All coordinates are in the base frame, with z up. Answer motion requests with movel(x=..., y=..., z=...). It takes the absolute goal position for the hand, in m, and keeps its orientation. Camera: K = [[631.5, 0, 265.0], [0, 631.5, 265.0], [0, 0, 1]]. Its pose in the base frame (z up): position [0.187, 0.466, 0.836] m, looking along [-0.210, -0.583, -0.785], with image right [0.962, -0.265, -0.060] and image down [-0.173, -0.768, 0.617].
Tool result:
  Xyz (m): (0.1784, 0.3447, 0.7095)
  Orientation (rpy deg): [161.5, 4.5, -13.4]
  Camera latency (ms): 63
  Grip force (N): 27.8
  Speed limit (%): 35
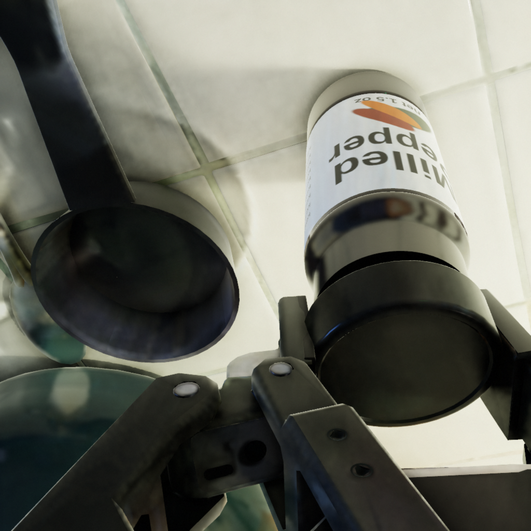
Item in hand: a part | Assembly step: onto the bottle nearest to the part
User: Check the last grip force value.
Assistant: 27.8 N
